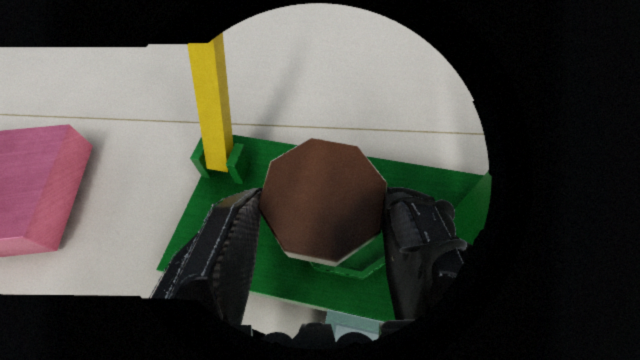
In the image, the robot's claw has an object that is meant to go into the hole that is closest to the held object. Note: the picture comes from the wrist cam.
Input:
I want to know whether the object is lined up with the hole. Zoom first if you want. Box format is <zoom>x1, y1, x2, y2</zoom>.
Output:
<zoom>190, 70, 480, 360</zoom>
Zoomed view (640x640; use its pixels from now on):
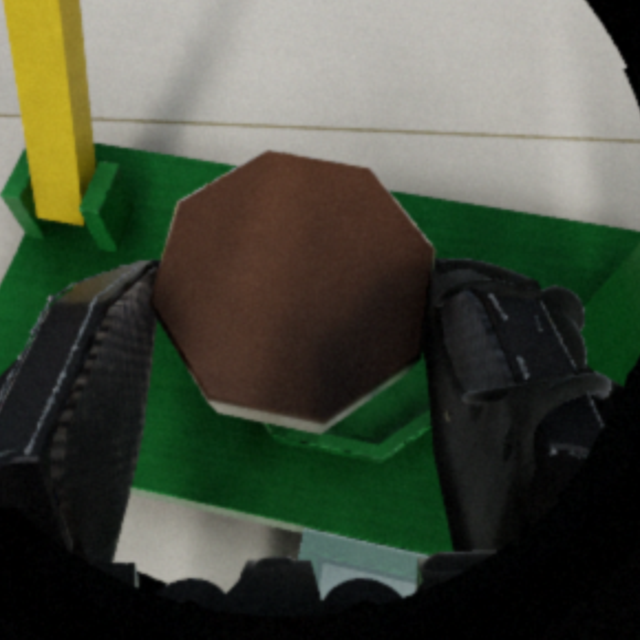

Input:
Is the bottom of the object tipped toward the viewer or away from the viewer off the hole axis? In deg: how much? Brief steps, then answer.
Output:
Bottom at (293, 304)
10 mm back along its center line: (293, 289)
If it were straight, that would be at (293, 279)
The difference has a component of 8.9 px toward the viewer
At about 5.18 px/mm, that's 8.9 / 5.18 = 1.7 mm
Its top leans asin(1.7 / 10) = 10° that way, so its bottom points away from the viewer
So: Away, 10 degrees

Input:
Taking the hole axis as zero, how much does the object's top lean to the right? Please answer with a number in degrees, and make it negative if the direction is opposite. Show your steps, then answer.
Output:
Bottom at (293, 304)
10 mm back along its center line: (293, 289)
If it were straight, that would be at (293, 279)
The difference has a component of 1.5 px to the right
At about 5.79 px/mm, that's 1.5 / 5.79 = 0.3 mm
Its top leans asin(0.3 / 10) = 2° that way, so its bottom points to the left
So: 2

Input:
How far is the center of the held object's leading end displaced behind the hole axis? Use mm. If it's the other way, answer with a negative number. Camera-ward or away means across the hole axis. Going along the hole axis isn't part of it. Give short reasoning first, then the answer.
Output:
Bottom at (293, 304), hole at (348, 327)
Gap along the axis ≈ 25.4 mm
Pushed straight in, it lands at (294, 353)
Its miss has a component of 31.3 px toward the viewer
Scale that way ≈ 4.22 px/mm
Offset = 31.3 / 4.22 = 7.4 mm
So: -7.4

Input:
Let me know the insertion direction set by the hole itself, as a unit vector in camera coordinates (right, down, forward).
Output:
[0.01, 0.51, 0.86]

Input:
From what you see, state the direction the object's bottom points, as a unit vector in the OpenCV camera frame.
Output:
[0.01, 0.35, 0.94]
